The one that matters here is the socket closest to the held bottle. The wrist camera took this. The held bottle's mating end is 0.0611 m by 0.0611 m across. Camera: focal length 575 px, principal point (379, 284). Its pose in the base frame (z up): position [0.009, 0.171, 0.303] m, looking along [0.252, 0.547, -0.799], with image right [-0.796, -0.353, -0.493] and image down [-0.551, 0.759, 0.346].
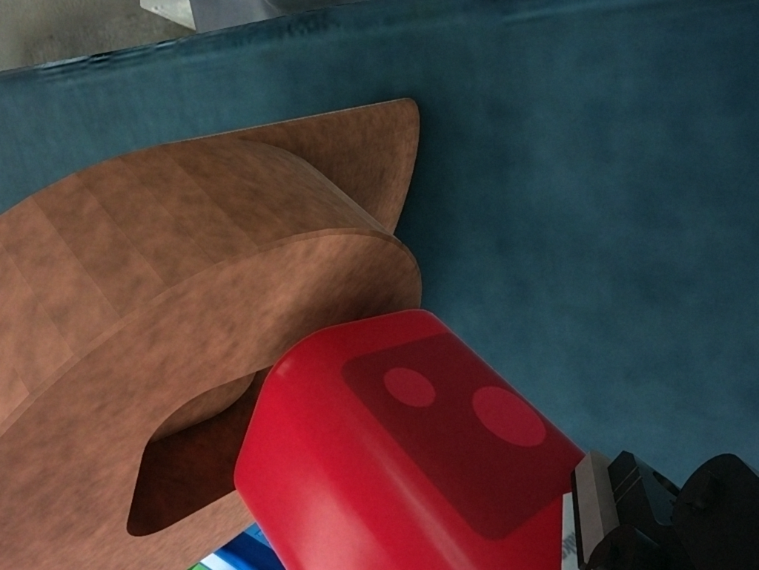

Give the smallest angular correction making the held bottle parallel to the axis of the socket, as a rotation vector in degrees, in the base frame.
[-1, -6, -4]
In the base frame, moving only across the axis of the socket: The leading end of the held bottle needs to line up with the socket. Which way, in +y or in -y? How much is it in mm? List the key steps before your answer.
Move right ≈ -29.4 mm, along [-0.18, -0.59, -0.79]
Move away from the camera ≈ 5.3 mm, along [-0.13, 0.81, -0.57]
y: -29.4 × -0.59 + 5.3 × 0.81 = 21.6 mm
Answer: +y, 21.6 mm
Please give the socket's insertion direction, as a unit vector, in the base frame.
[0.97, 0.00, -0.23]
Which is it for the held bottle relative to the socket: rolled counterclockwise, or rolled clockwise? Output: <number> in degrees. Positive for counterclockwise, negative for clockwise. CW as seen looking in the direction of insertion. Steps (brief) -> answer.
Across its leading end, its midline runs from (246, 421) to (402, 370)
Matched to the socket, that would run from (245, 423) to (403, 368)
So it's rolled about 2° clockwise
Answer: -2
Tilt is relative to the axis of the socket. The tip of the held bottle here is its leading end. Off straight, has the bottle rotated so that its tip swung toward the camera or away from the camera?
Away from the camera
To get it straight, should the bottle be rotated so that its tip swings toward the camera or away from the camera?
Toward the camera
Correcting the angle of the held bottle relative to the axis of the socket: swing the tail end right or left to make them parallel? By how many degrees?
right, 2°
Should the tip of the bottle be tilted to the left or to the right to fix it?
The tip should be tilted to the left.
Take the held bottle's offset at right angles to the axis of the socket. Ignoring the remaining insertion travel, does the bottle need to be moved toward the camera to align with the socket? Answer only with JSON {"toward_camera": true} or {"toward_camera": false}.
{"toward_camera": false}
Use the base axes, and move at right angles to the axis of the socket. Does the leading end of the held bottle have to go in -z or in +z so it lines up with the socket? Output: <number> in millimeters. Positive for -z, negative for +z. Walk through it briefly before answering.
Move right ≈ -29.4 mm, along [-0.18, -0.59, -0.79]
Move away from the camera ≈ 5.3 mm, along [-0.13, 0.81, -0.57]
z: -29.4 × -0.79 + 5.3 × -0.57 = 20.2 mm
Answer: -20.2
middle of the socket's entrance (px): (237, 441)
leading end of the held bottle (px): (333, 392)
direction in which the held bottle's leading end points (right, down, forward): [-0.62, -0.58, 0.53]
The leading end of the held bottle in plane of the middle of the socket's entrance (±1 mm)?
no
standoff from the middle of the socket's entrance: 10.4 mm
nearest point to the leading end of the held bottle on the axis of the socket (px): (257, 468)
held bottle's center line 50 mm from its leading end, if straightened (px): (458, 531)
